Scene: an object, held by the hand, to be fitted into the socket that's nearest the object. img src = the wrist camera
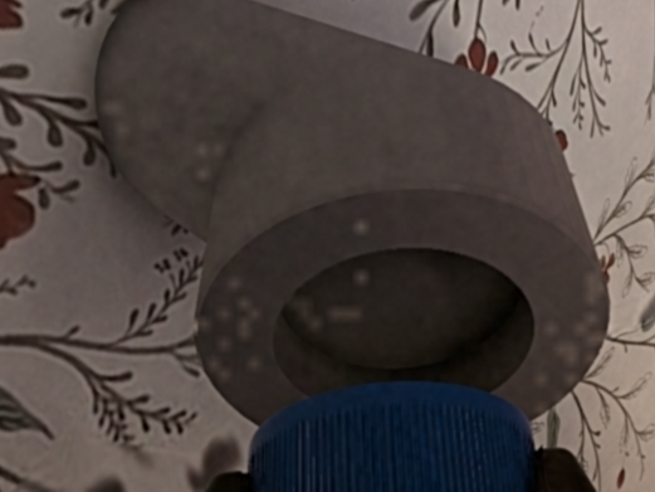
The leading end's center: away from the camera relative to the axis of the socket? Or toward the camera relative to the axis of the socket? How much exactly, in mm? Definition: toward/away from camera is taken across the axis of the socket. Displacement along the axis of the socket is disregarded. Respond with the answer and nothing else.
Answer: 2 mm toward
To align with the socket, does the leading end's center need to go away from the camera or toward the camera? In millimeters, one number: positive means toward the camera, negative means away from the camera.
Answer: -2
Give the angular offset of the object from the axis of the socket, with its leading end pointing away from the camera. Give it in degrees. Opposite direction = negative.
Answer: -10
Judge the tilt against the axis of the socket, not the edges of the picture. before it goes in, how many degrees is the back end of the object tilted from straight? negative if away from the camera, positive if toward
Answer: -10°
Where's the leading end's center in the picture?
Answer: [391, 447]
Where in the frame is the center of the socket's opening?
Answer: [404, 340]
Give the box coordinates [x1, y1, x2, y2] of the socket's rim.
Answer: [272, 247, 534, 418]
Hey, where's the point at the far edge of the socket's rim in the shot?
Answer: [409, 418]
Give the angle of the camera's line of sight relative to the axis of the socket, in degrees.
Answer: 53
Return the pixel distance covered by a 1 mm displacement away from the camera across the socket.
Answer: 5.3
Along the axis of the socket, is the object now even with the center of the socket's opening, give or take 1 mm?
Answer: No
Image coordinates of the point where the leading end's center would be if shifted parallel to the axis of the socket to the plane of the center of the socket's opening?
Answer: [384, 330]
